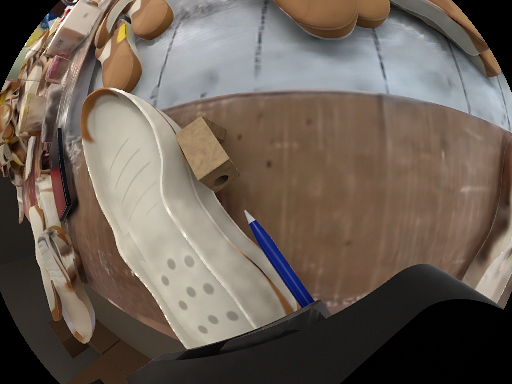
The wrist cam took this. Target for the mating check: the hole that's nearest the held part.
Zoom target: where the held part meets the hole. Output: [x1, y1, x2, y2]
[170, 160, 290, 280]
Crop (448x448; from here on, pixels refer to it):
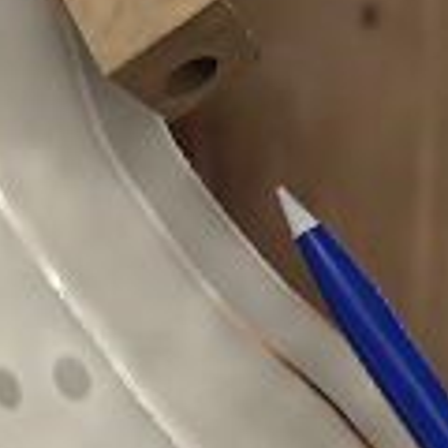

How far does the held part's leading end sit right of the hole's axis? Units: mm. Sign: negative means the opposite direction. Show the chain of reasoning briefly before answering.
Leading end at x=279, y=188, hole at x=190, y=77
Gap along the axis ≈ 22.6 mm
Pushed straight in, it lands at x=206, y=73
Its miss has a component of 15.4 px right
Scale that way ≈ 6.27 px/mm
Offset = 15.4 / 6.27 = 2.5 mm
Final answer: 2.5

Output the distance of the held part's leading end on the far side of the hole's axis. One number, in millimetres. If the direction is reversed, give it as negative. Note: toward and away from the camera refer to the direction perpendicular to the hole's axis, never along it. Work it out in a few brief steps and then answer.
Leading end at x=279, y=188, hole at x=190, y=77
Gap along the axis ≈ 22.6 mm
Pushed straight in, it lands at x=206, y=73
Its miss has a component of 5.1 px away from the camera
Scale that way ≈ 2.75 px/mm
Offset = 5.1 / 2.75 = 1.9 mm
Final answer: 1.9

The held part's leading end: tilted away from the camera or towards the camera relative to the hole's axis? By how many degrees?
0°

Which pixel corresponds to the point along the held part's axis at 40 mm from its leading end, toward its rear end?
x=429, y=415

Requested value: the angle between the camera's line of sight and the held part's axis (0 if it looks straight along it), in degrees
75°

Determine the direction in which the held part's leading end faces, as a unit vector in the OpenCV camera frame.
[-0.54, -0.78, 0.31]

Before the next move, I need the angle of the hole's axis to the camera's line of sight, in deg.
64°

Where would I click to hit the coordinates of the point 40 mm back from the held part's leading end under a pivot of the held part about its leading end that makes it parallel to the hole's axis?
x=429, y=415
